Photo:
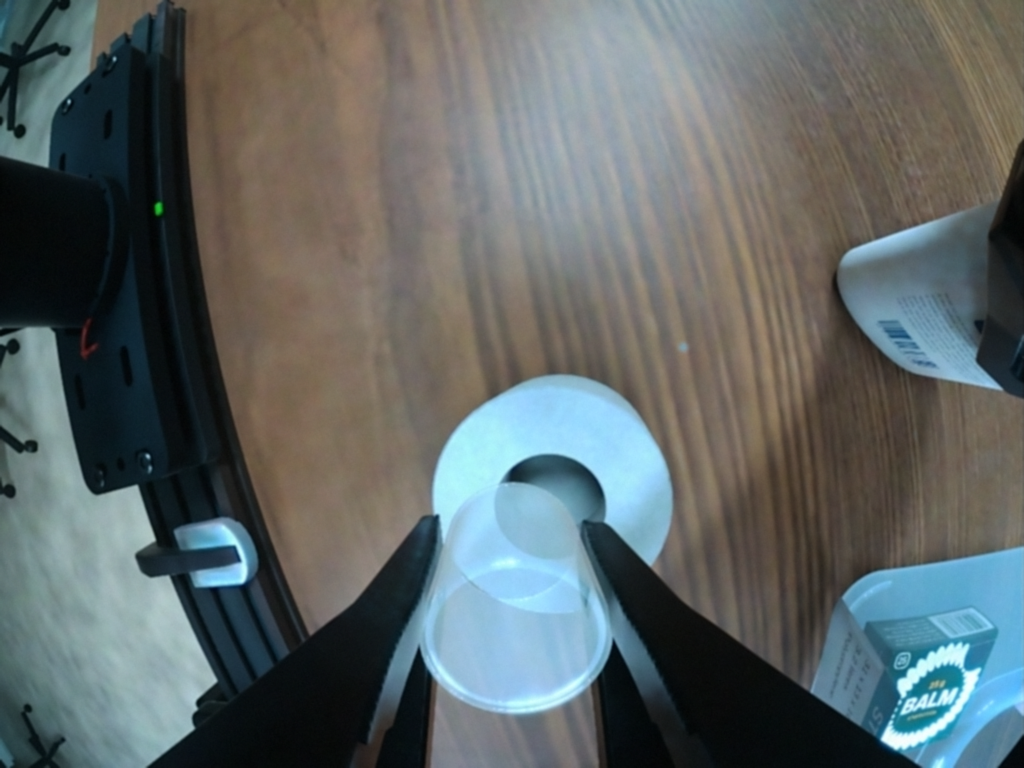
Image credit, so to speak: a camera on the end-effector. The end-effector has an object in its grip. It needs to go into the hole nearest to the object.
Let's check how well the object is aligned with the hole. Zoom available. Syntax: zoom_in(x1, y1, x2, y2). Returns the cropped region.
zoom_in(400, 390, 690, 680)
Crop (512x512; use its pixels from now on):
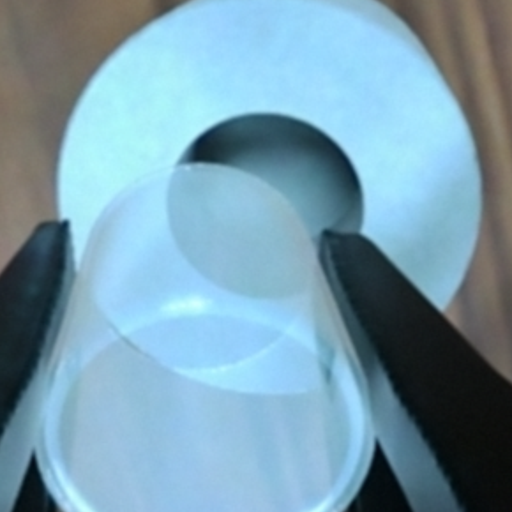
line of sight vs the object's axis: 22 degrees
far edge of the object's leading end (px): (166, 369)
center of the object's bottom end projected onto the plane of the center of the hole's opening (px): (225, 210)
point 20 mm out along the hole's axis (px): (251, 256)
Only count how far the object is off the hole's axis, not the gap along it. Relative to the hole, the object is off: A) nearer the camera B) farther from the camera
B
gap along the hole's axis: 0.026 m
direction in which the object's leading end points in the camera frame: [-0.01, -0.07, 1.00]
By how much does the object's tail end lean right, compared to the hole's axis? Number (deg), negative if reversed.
9
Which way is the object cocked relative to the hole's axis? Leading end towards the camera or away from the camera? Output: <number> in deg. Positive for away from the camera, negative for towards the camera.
4
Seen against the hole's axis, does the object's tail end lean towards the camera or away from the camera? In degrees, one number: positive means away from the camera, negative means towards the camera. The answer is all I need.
-4
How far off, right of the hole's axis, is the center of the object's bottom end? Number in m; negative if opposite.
-0.006
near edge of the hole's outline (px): (296, 117)
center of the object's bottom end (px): (199, 273)
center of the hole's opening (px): (264, 208)
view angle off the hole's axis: 19 degrees
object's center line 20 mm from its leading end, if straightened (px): (169, 343)
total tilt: 10 degrees
